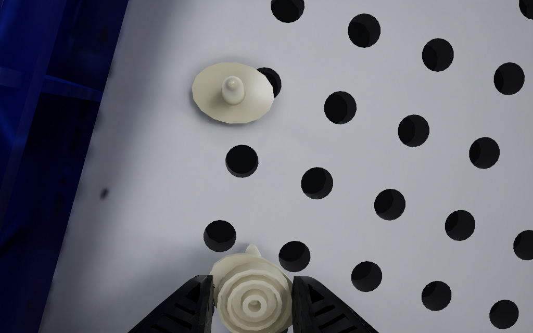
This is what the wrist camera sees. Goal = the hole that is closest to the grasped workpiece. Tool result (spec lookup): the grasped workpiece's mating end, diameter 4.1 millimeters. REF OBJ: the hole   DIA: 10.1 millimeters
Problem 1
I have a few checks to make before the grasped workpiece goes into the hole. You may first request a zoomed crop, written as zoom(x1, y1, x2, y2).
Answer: zoom(180, 183, 330, 333)
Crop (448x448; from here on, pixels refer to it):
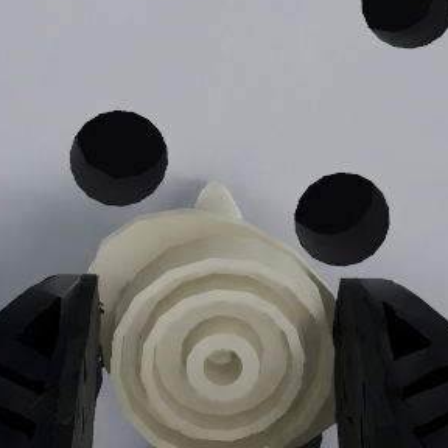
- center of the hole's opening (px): (119, 158)
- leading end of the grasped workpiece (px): (213, 181)
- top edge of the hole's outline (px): (118, 109)
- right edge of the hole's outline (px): (168, 157)
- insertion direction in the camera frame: [-0.07, -0.09, 0.99]
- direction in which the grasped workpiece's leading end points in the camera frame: [-0.05, -0.19, 0.98]
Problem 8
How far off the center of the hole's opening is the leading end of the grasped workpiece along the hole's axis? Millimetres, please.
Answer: Hard to tell when looking along the axis: roughly 0 to 8 mm. A look from the side would settle it.
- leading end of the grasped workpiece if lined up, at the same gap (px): (118, 164)
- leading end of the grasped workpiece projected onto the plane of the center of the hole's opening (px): (213, 174)
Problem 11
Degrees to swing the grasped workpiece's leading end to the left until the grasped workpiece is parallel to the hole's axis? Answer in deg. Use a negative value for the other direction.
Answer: 1
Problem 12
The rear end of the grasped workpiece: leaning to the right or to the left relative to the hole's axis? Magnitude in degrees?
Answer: 1 deg left
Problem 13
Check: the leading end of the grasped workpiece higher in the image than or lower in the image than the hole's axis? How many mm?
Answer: 1.9 mm lower
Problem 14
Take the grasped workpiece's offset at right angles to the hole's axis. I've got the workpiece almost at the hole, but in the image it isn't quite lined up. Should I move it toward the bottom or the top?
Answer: top
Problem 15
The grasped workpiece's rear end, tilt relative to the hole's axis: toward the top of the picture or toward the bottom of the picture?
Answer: down
